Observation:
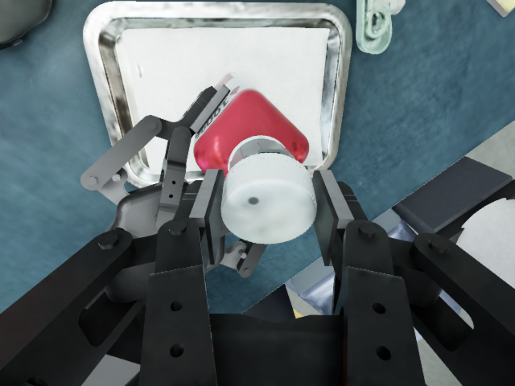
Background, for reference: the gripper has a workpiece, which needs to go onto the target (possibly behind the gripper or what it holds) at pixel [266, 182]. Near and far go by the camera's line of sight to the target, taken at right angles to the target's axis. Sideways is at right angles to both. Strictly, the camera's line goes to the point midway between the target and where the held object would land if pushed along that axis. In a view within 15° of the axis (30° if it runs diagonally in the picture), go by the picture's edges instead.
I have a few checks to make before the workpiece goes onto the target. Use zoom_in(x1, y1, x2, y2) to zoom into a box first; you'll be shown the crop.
zoom_in(180, 130, 310, 260)
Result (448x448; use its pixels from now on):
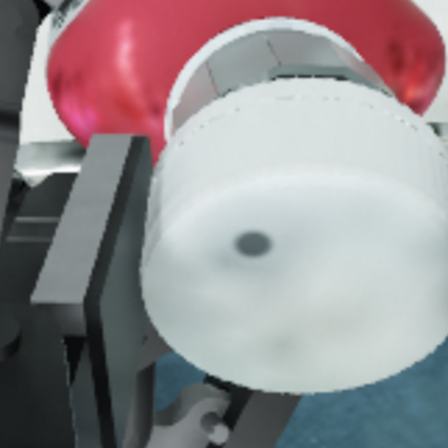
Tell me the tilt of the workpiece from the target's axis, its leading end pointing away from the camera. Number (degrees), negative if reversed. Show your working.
Leading end at [302, 200]
10 mm back along its center line: [304, 253]
If it were straight, that would be at [317, 237]
The difference has a component of 12.1 px away from the camera
At about 6.67 px/mm, that's 12.1 / 6.67 = 1.8 mm
Its rear end leans asin(1.8 / 10) = 10° that way, so its leading end points toward the camera
Answer: -10
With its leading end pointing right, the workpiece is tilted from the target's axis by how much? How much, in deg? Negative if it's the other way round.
13
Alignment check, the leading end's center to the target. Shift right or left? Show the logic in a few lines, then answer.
Leading end at [302, 200], target at [299, 181]
Gap along the axis ≈ 6.0 mm
Pushed straight on, it lands at [294, 181]
Its miss has a component of 4.7 px left
Scale that way ≈ 7.12 px/mm
Offset = 4.7 / 7.12 = 0.7 mm
Answer: Right
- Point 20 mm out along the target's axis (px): [330, 253]
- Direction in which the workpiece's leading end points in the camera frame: [0.00, -0.68, 0.73]
